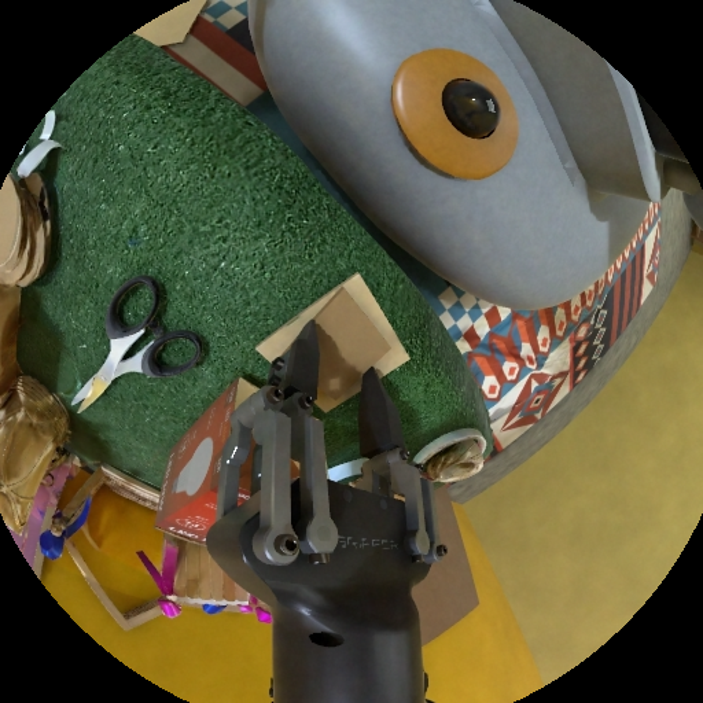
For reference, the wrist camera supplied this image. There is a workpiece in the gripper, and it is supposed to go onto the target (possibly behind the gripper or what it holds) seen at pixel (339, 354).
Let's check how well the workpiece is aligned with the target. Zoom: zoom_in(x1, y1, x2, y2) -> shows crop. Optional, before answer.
zoom_in(190, 150, 510, 470)
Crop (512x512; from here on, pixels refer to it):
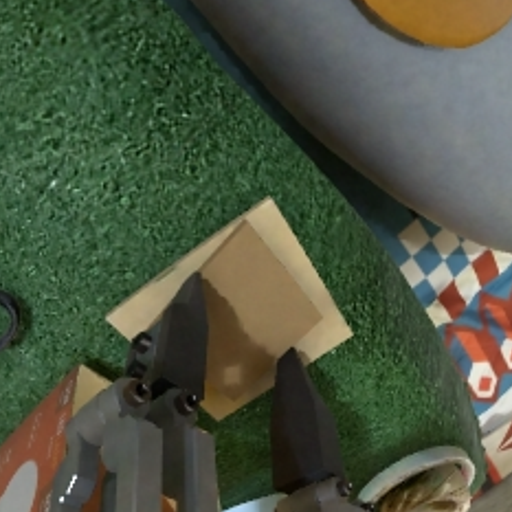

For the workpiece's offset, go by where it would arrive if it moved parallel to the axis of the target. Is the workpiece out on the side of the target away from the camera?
No

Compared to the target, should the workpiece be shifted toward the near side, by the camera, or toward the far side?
Toward the far side, 5.8 mm.

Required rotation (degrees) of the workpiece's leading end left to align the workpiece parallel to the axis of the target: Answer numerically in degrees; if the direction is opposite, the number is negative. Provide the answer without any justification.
-1

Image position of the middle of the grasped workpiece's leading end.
(237, 317)

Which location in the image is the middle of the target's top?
(240, 327)

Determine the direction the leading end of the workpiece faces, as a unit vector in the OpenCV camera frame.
[-0.23, -0.51, 0.83]

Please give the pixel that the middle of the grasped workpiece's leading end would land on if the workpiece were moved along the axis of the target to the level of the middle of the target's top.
(236, 315)

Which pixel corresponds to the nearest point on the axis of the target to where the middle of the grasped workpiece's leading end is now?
(241, 329)
